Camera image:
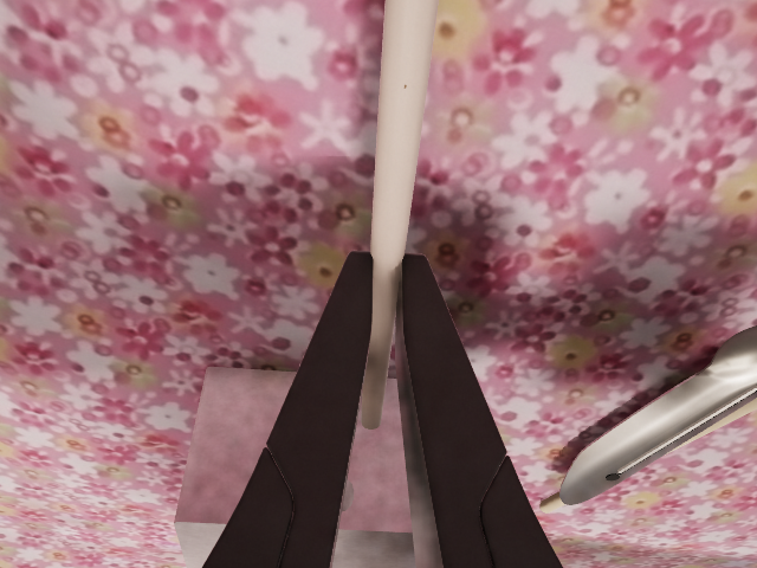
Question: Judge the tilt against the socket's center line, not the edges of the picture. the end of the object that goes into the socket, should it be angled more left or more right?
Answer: left

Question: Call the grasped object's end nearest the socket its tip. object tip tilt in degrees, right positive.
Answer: 3.1

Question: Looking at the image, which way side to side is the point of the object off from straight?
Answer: Right

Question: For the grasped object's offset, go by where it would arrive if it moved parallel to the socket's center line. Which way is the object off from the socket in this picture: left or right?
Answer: right

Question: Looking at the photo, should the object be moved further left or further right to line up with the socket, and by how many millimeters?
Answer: Further left, 5.2 mm

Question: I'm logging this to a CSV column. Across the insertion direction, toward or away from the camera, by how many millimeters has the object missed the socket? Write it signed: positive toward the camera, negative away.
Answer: -7.6

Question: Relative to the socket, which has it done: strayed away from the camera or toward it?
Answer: away

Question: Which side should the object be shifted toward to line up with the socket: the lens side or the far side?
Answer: the lens side
